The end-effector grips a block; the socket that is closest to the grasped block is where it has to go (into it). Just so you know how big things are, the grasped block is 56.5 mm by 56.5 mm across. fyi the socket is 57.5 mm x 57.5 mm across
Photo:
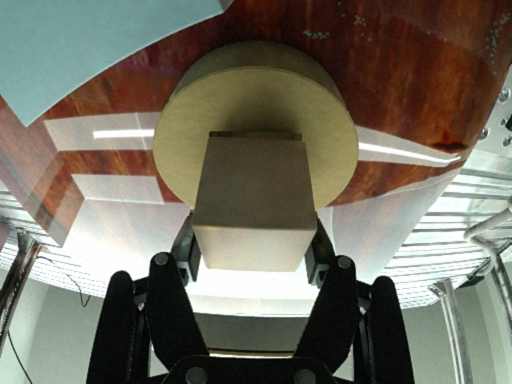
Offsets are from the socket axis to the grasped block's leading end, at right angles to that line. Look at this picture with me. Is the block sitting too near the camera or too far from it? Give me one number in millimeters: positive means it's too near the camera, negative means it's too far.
+3 mm
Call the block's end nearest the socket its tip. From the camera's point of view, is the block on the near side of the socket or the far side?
The near side.
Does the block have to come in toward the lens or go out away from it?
out
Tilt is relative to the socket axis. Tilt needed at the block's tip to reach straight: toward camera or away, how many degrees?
Away, 4°
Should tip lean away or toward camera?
away
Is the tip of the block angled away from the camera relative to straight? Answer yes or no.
no
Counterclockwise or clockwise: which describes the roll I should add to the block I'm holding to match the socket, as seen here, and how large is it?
Counterclockwise, 2°.
